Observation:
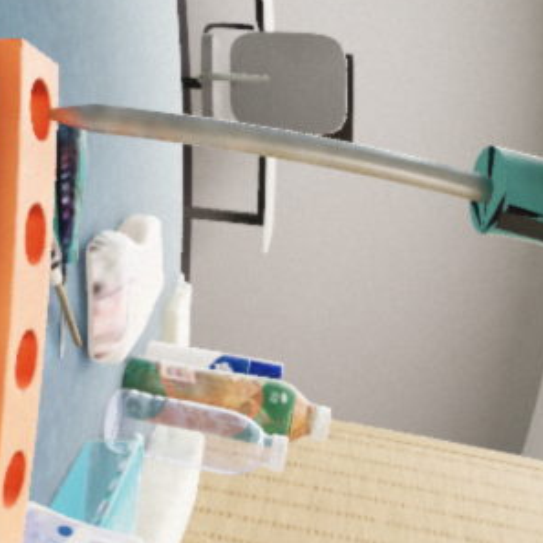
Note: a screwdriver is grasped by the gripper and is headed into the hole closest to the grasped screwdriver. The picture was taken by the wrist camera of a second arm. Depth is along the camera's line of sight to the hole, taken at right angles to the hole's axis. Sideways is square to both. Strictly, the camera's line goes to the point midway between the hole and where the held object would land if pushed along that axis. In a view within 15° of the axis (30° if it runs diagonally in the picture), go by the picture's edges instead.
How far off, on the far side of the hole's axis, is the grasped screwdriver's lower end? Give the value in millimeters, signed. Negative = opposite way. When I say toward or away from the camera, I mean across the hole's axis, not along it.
1.5
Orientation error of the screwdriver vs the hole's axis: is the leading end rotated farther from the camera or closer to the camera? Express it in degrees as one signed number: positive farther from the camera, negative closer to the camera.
-13
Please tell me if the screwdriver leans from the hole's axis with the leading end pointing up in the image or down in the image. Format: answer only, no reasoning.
up
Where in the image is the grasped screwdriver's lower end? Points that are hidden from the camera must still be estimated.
(47, 113)
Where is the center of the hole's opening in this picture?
(41, 109)
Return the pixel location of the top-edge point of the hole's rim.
(40, 78)
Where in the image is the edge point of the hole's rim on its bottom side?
(42, 141)
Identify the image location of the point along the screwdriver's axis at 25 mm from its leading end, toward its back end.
(172, 127)
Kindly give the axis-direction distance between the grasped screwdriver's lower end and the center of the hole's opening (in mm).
0.8
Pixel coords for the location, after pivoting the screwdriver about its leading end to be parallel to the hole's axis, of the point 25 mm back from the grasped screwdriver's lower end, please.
(171, 117)
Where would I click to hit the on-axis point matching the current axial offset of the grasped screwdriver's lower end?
(44, 109)
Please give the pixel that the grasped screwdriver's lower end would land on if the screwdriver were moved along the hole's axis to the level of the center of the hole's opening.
(43, 113)
